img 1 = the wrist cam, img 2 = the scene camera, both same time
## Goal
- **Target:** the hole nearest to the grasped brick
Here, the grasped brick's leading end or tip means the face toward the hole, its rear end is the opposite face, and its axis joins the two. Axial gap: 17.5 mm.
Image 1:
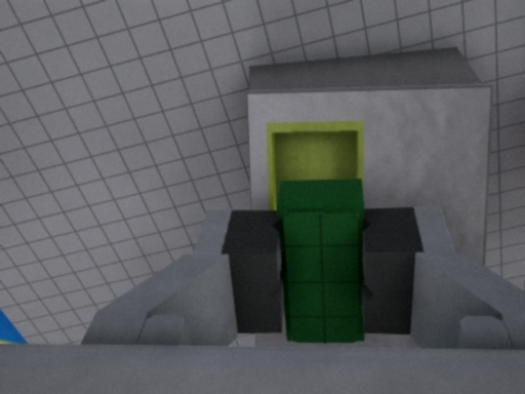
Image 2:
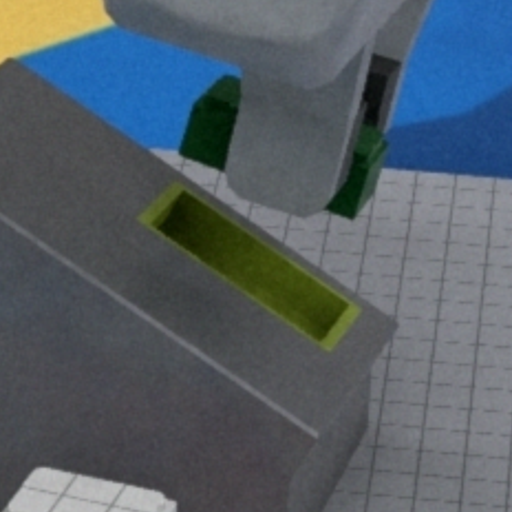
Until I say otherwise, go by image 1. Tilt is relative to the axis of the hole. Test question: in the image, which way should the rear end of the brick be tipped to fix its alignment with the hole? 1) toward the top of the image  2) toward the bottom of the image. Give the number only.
1
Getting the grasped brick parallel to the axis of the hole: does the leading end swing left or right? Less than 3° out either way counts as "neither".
neither
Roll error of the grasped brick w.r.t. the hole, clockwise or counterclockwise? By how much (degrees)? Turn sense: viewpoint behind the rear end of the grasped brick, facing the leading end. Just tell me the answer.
1.1° counterclockwise
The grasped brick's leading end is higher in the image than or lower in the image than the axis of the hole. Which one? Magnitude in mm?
4.6 mm lower
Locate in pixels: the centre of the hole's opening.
(315, 208)
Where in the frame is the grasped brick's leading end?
(323, 249)
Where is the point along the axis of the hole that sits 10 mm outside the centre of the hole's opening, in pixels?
(315, 218)
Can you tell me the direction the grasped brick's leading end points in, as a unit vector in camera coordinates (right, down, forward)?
[0.10, -0.45, 0.89]
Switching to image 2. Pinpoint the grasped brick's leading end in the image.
(276, 174)
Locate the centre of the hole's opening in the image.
(251, 264)
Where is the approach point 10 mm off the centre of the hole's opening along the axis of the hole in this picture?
(279, 220)
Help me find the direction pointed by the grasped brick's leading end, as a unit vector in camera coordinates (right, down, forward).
[-0.27, 0.87, 0.40]
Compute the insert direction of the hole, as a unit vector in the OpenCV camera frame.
[-0.49, 0.75, 0.44]
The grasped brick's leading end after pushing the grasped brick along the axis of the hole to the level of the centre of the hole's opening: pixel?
(226, 252)
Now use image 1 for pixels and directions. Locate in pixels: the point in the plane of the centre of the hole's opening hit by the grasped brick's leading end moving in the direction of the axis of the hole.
(323, 227)
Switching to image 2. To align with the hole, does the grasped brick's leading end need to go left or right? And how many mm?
4.7 mm right
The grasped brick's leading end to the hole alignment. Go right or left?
Right
